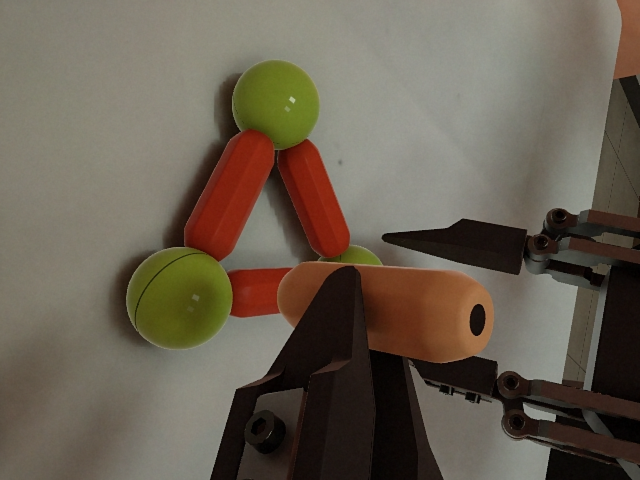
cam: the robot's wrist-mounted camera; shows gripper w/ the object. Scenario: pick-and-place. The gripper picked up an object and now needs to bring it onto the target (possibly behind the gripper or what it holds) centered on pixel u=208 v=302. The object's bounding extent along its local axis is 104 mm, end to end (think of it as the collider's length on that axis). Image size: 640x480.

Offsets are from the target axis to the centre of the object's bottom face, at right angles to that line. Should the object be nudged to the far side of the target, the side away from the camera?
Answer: Yes
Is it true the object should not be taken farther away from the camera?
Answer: No
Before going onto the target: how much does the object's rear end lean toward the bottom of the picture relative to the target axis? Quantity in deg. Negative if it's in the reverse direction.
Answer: 1.1
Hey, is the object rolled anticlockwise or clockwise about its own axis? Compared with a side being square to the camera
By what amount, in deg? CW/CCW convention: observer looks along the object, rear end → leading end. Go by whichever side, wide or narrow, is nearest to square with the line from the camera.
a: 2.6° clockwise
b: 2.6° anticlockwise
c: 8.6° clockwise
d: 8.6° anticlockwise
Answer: d
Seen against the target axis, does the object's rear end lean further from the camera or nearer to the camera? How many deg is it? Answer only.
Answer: further, 1.0°
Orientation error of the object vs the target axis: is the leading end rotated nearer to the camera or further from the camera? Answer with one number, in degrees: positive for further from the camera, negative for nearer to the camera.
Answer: -1.0
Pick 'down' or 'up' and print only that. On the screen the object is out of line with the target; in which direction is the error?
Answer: up
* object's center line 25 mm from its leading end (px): (290,294)
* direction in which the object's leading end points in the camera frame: [-0.71, -0.02, 0.71]
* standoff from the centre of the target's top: 16 mm
